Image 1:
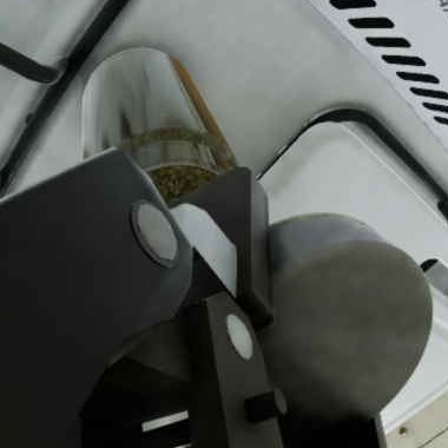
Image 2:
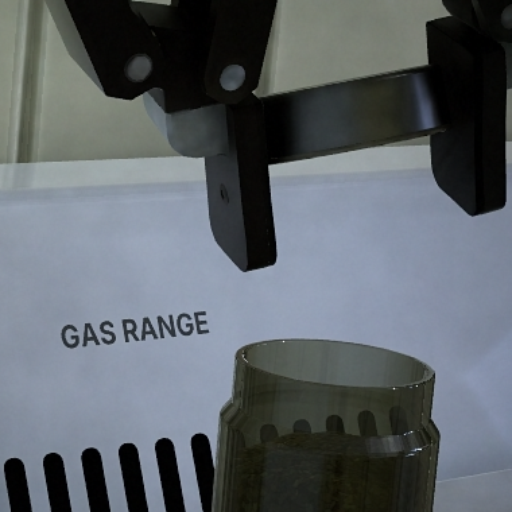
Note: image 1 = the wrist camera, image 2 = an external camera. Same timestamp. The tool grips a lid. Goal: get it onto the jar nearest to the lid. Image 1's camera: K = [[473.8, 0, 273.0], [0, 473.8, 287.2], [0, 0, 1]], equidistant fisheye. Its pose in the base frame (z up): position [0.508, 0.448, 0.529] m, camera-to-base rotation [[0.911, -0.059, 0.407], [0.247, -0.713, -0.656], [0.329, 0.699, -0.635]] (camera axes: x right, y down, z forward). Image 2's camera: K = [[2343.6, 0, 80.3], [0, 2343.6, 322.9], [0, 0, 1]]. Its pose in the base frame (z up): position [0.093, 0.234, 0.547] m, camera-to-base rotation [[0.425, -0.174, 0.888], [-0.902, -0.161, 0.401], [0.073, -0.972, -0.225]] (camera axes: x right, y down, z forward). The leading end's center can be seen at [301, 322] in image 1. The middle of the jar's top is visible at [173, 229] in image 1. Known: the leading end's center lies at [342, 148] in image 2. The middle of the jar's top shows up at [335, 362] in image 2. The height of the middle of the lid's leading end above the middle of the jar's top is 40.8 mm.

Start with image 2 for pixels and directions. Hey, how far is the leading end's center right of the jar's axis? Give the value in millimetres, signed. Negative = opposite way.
-3

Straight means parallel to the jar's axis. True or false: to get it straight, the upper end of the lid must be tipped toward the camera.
True

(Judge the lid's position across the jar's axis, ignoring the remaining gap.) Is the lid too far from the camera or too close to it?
Too far from the camera, by 18 mm.

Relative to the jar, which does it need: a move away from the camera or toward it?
toward

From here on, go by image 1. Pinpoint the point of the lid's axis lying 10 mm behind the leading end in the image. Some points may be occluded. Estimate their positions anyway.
[325, 351]

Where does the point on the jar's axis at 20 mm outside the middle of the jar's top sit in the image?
[190, 284]

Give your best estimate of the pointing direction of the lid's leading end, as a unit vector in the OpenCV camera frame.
[-0.40, -0.46, 0.79]

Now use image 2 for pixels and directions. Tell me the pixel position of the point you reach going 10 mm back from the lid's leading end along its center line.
[334, 100]

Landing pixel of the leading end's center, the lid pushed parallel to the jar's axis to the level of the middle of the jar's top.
[323, 340]

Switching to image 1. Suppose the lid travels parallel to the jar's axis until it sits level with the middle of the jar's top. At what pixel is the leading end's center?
[241, 201]
